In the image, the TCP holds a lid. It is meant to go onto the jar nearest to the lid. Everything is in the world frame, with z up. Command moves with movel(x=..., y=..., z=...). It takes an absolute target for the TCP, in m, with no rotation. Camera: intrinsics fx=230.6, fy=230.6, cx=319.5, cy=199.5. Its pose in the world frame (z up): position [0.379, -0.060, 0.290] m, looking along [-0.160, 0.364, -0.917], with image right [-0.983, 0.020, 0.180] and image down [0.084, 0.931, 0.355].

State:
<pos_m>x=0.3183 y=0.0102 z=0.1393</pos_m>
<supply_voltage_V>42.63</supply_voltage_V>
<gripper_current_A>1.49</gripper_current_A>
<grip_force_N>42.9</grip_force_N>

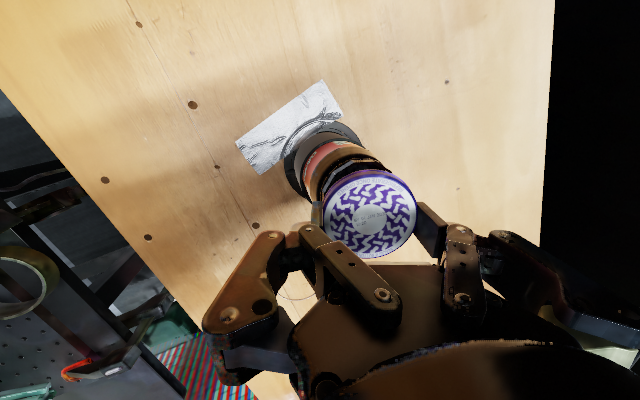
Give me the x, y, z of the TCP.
x=0.3183 y=0.0102 z=0.1393

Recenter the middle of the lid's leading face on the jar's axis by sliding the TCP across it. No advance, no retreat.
movel(x=0.3176, y=0.0045, z=0.1393)
